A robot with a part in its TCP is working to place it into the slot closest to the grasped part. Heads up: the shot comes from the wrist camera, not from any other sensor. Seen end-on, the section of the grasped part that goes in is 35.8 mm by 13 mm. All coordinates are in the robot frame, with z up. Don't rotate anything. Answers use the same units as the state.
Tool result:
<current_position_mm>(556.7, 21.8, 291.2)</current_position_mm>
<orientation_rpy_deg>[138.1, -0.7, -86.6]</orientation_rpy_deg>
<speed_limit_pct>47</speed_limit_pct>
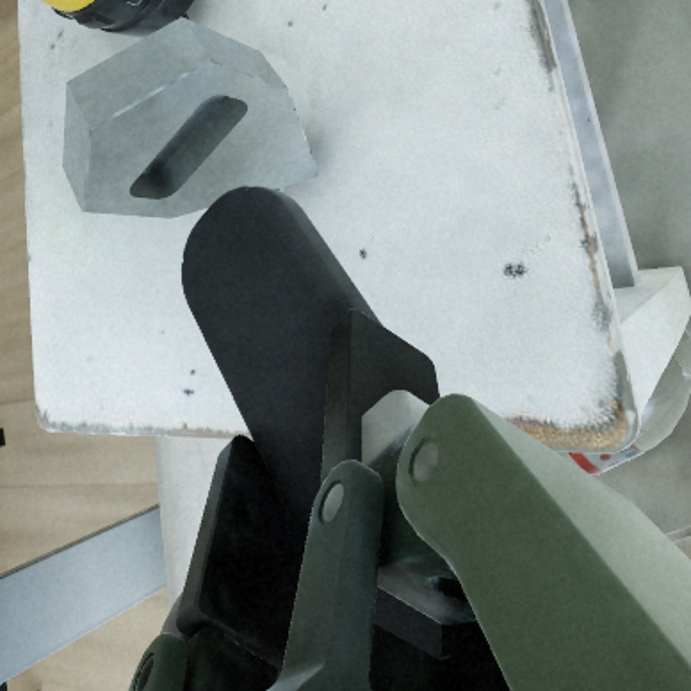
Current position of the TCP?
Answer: (556.7, 21.8, 291.2)
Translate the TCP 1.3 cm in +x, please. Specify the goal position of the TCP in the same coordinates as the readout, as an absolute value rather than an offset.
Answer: (569.7, 21.8, 291.2)
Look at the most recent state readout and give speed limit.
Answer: 47%
